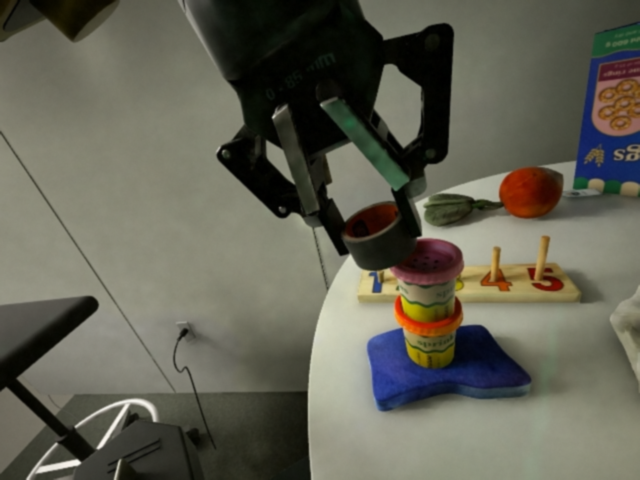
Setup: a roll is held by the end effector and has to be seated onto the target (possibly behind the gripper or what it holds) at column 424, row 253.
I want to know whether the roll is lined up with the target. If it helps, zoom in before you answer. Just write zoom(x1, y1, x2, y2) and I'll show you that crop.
zoom(280, 130, 510, 360)
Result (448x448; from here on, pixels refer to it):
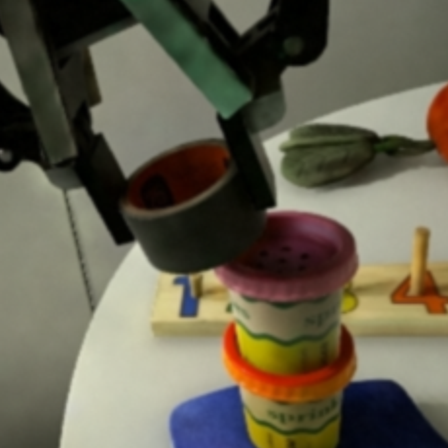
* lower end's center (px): (203, 231)
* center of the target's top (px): (281, 240)
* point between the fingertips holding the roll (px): (196, 218)
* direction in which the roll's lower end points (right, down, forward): [0.47, 0.77, 0.44]
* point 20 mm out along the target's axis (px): (279, 192)
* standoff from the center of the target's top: 10.4 mm
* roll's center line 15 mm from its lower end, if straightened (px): (199, 195)
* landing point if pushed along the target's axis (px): (206, 255)
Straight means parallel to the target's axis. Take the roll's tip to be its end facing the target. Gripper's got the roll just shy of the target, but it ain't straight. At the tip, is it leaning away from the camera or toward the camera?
Away
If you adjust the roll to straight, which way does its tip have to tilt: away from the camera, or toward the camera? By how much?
Toward the camera, 6.1 degrees
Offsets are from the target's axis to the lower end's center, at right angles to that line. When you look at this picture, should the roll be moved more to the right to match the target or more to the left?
right
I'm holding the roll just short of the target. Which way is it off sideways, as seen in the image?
Left.
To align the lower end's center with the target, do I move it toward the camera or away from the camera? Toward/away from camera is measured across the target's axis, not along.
away
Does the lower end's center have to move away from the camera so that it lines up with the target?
yes
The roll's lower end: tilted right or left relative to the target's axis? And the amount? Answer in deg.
15.0° right
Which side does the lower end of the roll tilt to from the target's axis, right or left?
right
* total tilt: 16.2°
